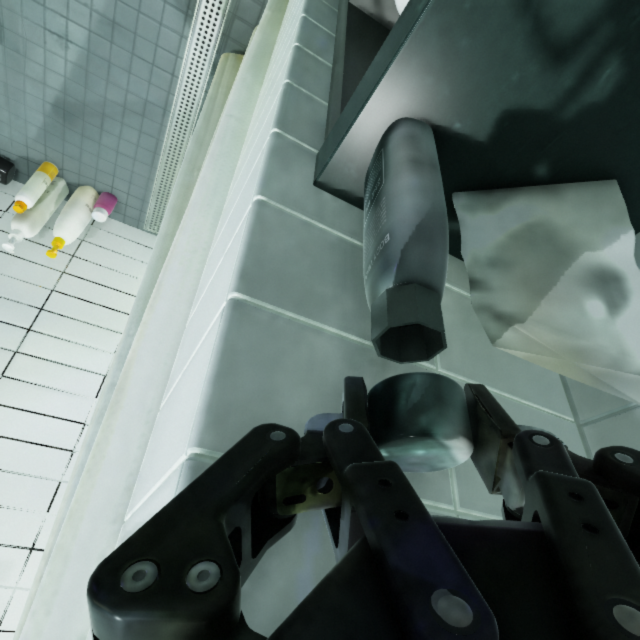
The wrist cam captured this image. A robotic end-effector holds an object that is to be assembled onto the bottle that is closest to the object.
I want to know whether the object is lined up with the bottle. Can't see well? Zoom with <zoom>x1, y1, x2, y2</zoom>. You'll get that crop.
<zoom>320, 290, 550, 520</zoom>
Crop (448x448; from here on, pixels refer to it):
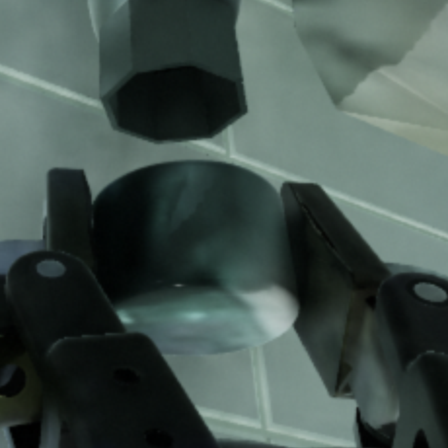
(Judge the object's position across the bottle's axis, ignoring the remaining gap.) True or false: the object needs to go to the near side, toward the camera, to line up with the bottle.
False
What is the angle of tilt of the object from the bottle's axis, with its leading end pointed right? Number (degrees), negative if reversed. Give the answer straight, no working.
0
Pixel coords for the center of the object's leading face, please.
[183, 204]
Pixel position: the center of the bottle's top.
[175, 105]
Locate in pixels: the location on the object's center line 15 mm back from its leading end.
[190, 278]
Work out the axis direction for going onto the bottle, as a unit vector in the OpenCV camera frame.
[0.06, -0.79, 0.61]
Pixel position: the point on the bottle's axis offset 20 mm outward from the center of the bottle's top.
[182, 189]
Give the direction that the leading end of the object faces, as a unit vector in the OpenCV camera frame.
[0.05, -0.79, 0.61]
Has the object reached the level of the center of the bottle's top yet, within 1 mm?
No
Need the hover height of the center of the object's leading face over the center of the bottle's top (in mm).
24.5 mm
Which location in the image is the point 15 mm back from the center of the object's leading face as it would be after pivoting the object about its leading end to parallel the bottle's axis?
[190, 278]
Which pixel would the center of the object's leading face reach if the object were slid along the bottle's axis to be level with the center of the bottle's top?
[174, 99]
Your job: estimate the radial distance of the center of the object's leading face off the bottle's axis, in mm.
2.5 mm
